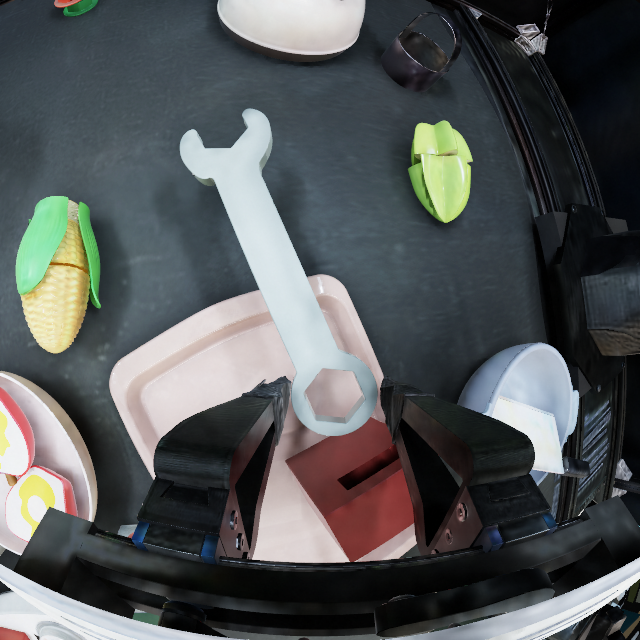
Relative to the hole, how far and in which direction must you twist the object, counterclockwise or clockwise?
Twist it 17° counterclockwise.

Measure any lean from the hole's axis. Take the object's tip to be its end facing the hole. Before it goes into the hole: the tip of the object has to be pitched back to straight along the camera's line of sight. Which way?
Away from the lens

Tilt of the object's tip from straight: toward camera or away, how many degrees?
Toward, 3°

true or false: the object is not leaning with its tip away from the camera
true

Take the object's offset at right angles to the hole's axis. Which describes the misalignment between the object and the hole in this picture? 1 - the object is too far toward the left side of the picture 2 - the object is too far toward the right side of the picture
1
